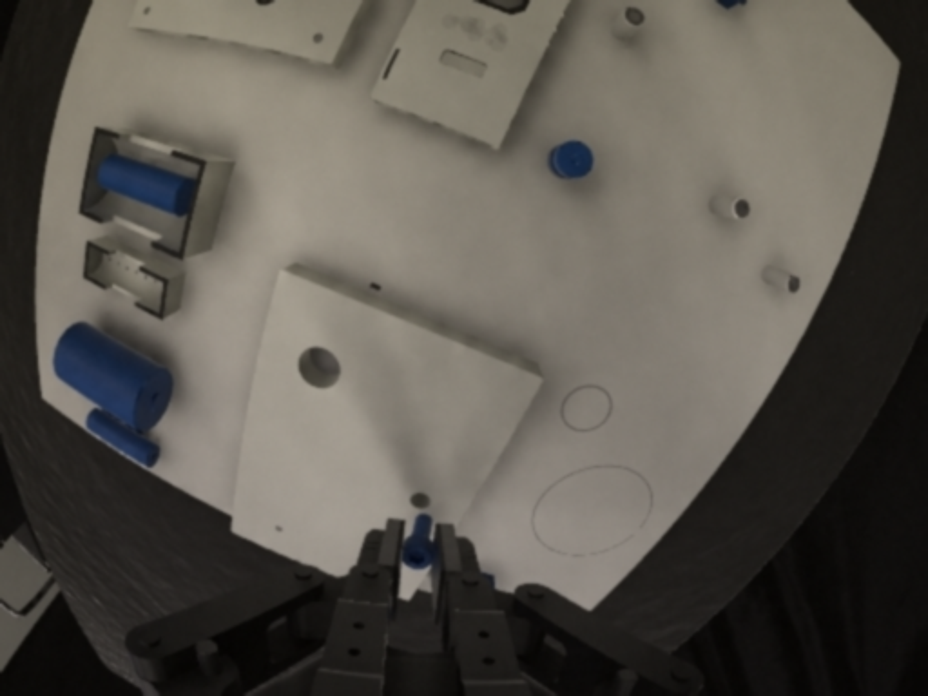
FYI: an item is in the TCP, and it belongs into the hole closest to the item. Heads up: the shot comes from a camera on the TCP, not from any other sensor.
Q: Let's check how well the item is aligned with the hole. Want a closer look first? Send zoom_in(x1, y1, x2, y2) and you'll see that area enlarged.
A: zoom_in(350, 430, 540, 620)
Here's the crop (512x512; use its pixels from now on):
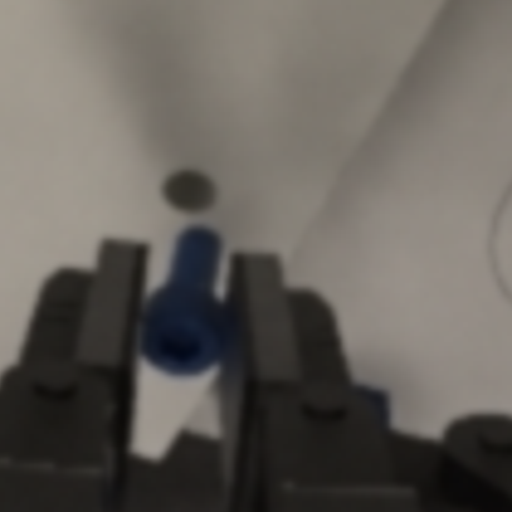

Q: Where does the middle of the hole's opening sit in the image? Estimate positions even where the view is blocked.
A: [190, 192]

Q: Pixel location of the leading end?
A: [199, 244]

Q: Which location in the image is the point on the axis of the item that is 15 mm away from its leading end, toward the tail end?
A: [188, 298]

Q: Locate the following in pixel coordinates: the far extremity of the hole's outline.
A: [187, 212]

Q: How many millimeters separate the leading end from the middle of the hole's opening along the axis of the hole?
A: 5 mm

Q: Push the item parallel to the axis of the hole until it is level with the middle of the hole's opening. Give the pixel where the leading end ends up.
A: [203, 222]

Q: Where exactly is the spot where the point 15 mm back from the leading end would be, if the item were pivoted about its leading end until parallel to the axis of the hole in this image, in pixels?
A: [189, 311]

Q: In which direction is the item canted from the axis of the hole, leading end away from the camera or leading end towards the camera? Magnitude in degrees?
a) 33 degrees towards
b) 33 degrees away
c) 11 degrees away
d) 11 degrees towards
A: c

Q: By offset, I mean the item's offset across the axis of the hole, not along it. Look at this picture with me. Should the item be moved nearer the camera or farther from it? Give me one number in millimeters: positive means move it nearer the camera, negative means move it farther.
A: +6 mm

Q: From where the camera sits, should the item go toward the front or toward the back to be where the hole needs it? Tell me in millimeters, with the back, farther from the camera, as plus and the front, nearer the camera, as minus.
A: -6 mm
